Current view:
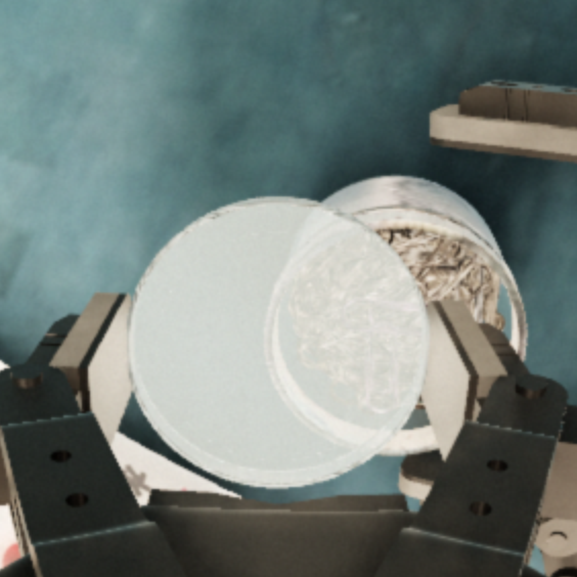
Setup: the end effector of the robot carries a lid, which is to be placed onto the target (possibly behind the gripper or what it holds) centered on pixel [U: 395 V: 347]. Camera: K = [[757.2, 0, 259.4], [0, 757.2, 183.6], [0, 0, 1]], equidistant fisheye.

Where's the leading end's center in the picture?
(277, 342)
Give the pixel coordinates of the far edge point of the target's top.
(376, 456)
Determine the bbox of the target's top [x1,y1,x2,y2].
[264, 219, 526, 456]
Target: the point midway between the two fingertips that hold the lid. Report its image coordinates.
(278, 345)
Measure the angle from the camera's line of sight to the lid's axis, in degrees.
18.7
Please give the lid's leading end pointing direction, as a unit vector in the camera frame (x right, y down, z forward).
[0.02, -0.12, 0.99]
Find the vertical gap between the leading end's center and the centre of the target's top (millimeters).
6.6
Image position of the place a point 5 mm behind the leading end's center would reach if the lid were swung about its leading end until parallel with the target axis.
(274, 353)
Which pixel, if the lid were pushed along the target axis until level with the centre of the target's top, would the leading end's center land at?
(281, 329)
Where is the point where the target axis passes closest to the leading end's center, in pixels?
(396, 361)
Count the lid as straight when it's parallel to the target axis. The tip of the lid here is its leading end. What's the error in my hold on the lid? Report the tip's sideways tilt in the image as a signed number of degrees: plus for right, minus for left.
-6.7°
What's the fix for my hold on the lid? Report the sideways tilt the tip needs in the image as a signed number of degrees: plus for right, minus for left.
6.7°
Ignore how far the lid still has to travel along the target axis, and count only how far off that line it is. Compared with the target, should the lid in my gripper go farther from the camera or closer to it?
It should go farther from the camera.
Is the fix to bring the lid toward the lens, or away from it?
Away from the lens, 0.9 mm.
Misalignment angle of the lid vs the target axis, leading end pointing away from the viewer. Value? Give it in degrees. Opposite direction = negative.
8.3
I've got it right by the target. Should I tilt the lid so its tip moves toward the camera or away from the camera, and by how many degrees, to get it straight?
Tip toward the camera, 8.3°
